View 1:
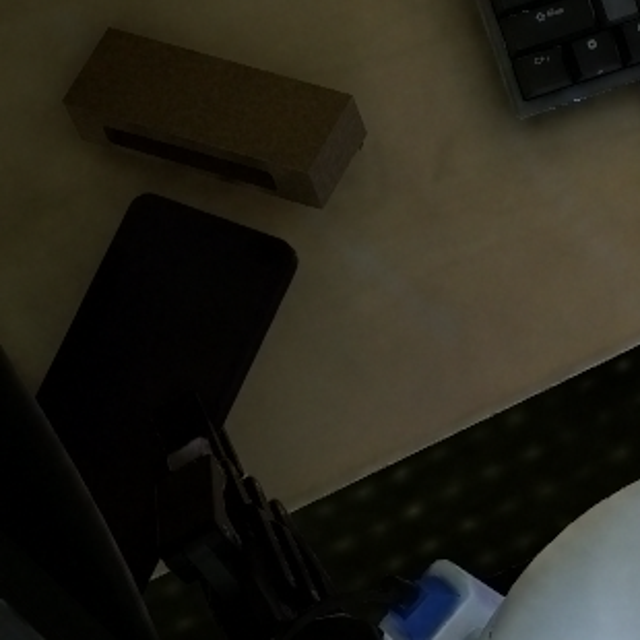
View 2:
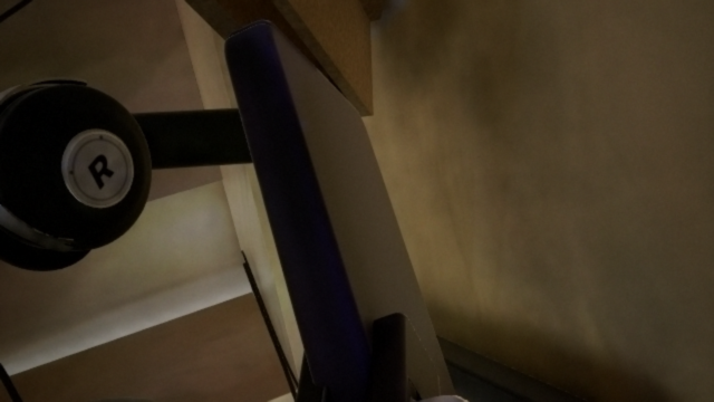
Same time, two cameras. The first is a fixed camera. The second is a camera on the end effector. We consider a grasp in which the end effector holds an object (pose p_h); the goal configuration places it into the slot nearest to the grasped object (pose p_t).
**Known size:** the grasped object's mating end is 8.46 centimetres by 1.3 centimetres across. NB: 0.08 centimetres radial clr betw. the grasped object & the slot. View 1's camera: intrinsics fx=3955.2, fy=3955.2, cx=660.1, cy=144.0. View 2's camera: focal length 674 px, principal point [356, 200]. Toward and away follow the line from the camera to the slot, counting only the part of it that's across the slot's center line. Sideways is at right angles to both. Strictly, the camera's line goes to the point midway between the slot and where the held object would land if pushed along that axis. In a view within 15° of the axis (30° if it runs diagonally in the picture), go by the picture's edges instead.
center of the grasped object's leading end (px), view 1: [220, 218]
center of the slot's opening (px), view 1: [189, 157]
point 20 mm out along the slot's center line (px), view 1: [167, 193]
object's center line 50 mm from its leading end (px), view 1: [170, 322]
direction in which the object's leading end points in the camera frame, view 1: [0.40, -0.89, 0.23]
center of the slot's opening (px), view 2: [292, 57]
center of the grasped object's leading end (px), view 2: [302, 76]
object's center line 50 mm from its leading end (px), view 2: [353, 238]
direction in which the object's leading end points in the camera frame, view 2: [-0.30, -0.92, 0.25]
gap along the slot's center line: 18.0 mm
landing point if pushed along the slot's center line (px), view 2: [301, 19]
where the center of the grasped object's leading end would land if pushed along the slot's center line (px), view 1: [240, 185]
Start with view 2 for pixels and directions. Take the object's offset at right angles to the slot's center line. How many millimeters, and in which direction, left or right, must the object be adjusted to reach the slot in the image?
2.9 mm, left
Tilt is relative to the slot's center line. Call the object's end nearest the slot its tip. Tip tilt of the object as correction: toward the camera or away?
As correction, the tip should be tilted 2.5° toward the camera.
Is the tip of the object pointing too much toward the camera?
No
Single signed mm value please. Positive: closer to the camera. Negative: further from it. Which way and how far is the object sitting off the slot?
25.0
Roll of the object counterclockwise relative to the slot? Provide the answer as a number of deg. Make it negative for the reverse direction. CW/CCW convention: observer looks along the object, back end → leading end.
+1.1
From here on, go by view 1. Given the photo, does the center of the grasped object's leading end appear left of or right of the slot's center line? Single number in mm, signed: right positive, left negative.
+25.1
